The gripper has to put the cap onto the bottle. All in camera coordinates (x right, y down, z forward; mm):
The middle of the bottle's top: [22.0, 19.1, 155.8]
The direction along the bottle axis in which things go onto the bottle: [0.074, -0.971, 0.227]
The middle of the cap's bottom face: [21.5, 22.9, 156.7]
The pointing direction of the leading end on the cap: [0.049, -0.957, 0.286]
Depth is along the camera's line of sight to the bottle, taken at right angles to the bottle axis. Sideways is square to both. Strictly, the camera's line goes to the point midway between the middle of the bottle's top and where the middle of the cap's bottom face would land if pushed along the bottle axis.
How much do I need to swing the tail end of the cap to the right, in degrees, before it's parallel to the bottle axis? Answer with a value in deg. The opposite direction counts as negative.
-2

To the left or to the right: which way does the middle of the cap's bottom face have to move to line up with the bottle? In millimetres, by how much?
Right, 0.4 mm

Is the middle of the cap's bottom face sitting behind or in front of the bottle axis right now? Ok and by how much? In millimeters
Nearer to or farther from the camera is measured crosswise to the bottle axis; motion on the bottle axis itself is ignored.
Behind, 1.7 mm

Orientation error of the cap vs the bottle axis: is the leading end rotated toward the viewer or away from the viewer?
Away
